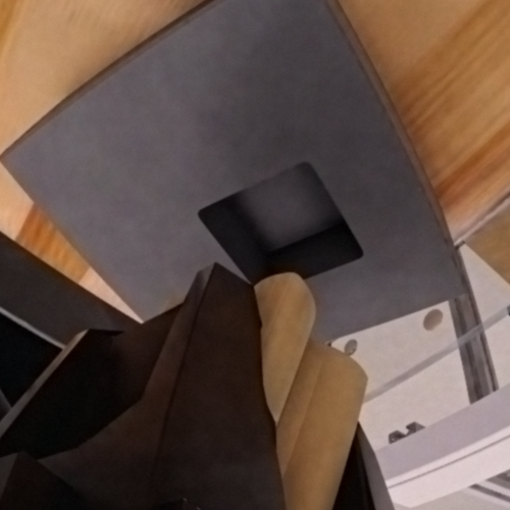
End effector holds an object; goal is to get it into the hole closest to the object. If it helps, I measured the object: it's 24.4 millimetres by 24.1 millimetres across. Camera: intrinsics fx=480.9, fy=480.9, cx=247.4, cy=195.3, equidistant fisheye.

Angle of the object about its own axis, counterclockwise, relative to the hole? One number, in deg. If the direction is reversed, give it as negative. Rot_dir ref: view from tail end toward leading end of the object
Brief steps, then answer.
Across its leading end, its midline runs from (223, 284) to (304, 386)
Matched to the hole, that would run from (224, 284) to (303, 386)
So it's rolled about 1° counterclockwise
Answer: +1

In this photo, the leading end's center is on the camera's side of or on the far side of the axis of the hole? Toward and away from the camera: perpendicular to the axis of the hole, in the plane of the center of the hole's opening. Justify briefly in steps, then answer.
Leading end at (267, 340), hole at (281, 234)
Gap along the axis ≈ 31.6 mm
Pushed straight in, it lands at (283, 219)
Its miss has a component of 15.7 px towards the camera
Scale that way ≈ 3.94 px/mm
Offset = 15.7 / 3.94 = 4.0 mm
Answer: camera's side

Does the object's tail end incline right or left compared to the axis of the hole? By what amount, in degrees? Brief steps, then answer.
Leading end at (267, 340)
10 mm back along its center line: (244, 394)
If it were straight, that would be at (259, 395)
The difference has a component of 15.3 px left
At about 7.3 px/mm, that's 15.3 / 7.3 = 2.1 mm
Its tail end leans asin(2.1 / 10) = 12° that way, so its leading end points right
Answer: left, 12°

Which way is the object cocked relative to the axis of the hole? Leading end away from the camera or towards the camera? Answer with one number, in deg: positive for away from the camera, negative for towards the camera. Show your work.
Leading end at (267, 340)
10 mm back along its center line: (244, 394)
If it were straight, that would be at (259, 395)
The difference has a component of 2.8 px away from the camera
At about 3.85 px/mm, that's 2.8 / 3.85 = 0.7 mm
Its tail end leans asin(0.7 / 10) = 4° that way, so its leading end points towards the camera
Answer: -4

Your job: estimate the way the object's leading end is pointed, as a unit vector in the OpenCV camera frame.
[0.34, -0.56, 0.75]

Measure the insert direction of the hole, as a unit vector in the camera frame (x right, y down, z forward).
[0.14, -0.54, 0.83]
